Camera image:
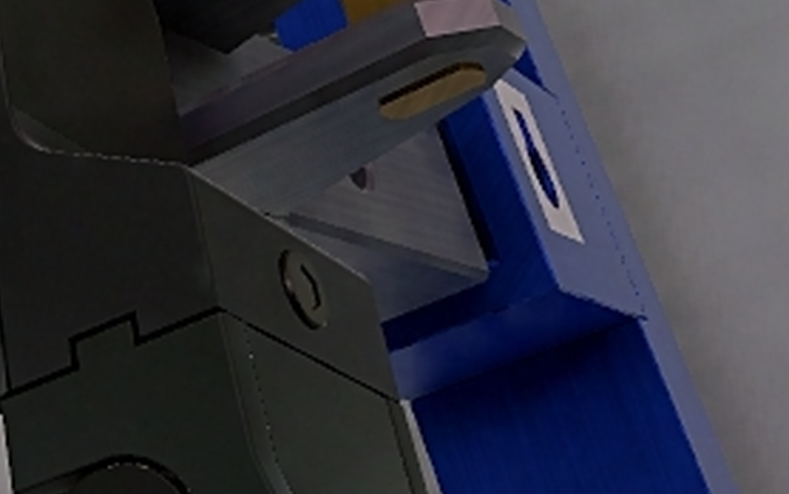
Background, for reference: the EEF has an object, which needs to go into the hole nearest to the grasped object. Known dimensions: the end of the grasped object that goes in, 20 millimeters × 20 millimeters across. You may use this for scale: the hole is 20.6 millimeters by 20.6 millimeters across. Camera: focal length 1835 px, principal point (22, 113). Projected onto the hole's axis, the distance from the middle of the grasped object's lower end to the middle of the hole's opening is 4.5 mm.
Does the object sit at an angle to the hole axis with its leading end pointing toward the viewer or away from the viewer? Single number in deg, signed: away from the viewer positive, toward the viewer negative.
-3.6

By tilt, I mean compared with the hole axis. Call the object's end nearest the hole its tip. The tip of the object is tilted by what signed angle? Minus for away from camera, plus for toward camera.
+3.6°

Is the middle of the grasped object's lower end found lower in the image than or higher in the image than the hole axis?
lower

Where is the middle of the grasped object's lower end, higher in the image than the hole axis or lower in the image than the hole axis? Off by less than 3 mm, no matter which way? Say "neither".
neither

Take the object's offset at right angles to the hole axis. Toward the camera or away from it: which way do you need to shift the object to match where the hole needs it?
Away

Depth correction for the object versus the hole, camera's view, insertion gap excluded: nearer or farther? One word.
farther

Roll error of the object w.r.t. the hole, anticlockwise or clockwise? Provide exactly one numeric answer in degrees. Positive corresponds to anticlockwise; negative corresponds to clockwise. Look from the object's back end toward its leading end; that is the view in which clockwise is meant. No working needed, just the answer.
-0.2
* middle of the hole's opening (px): (376, 208)
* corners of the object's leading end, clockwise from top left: (278, 181), (432, 111), (494, 279), (331, 344)
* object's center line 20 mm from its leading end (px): (305, 204)
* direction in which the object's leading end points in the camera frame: [0.55, 0.17, 0.82]
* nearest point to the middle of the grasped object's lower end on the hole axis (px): (362, 203)
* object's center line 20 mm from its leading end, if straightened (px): (317, 205)
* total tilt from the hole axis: 3.7°
